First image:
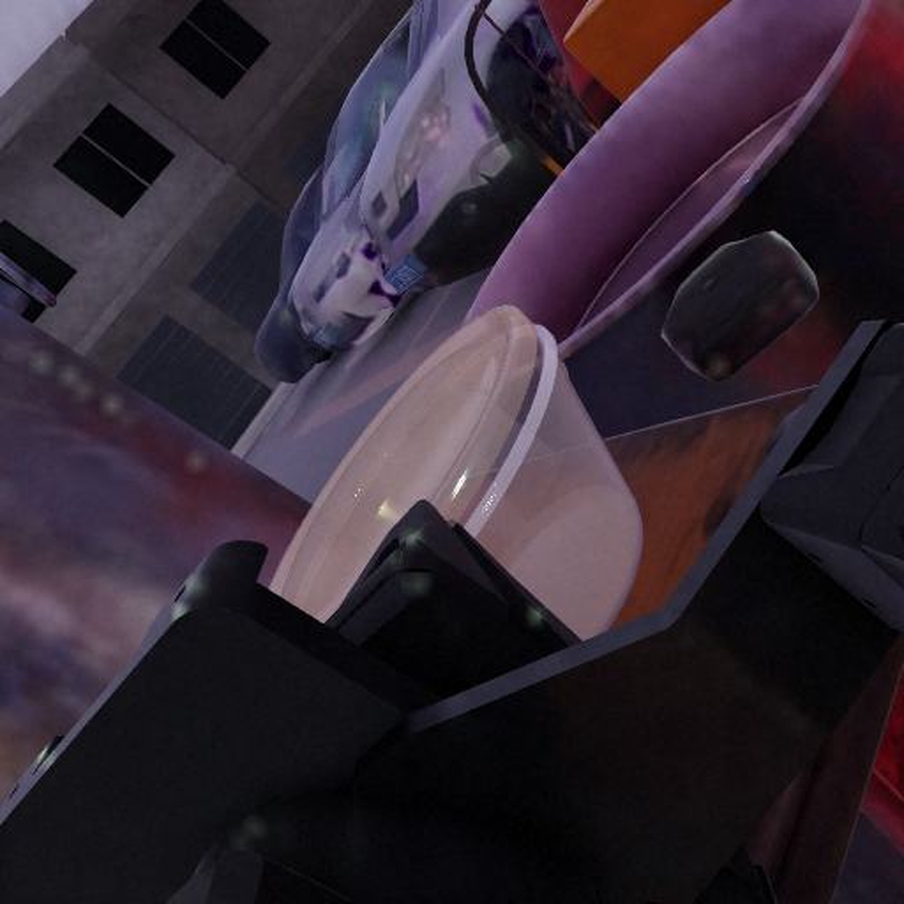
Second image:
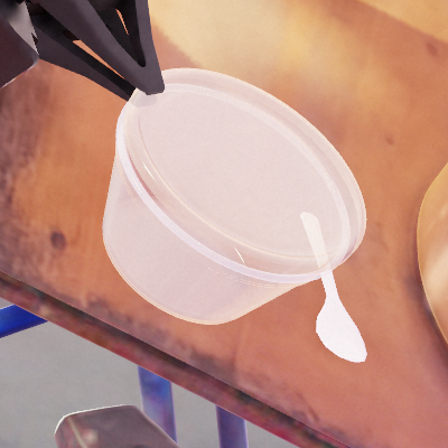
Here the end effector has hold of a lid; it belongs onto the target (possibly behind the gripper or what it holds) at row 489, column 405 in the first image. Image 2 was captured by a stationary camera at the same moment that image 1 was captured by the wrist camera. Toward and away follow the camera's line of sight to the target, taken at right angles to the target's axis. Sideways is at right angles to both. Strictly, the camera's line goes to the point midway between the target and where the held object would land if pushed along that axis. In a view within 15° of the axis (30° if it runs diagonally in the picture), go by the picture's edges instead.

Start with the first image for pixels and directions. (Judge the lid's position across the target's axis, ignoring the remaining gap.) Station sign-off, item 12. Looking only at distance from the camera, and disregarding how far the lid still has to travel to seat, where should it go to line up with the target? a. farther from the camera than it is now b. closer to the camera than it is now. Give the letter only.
b
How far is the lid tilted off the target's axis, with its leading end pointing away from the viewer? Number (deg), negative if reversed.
1
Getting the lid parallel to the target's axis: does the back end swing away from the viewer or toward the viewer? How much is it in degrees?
Away, 1 deg
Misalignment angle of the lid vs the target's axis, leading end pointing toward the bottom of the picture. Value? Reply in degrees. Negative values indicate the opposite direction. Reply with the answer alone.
0
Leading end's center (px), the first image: (393, 488)
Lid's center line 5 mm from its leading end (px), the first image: (381, 480)
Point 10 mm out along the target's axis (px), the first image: (381, 472)
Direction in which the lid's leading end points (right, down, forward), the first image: [0.77, 0.57, 0.28]
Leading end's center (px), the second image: (242, 174)
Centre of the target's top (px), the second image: (236, 179)
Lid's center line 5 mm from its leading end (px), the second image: (246, 167)
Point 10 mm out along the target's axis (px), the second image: (245, 166)
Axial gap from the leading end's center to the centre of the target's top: 3 mm
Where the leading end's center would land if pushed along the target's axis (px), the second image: (239, 178)
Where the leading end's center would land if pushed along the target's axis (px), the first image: (400, 494)
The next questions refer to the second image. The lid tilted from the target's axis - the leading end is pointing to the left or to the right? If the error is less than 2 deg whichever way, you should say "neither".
neither
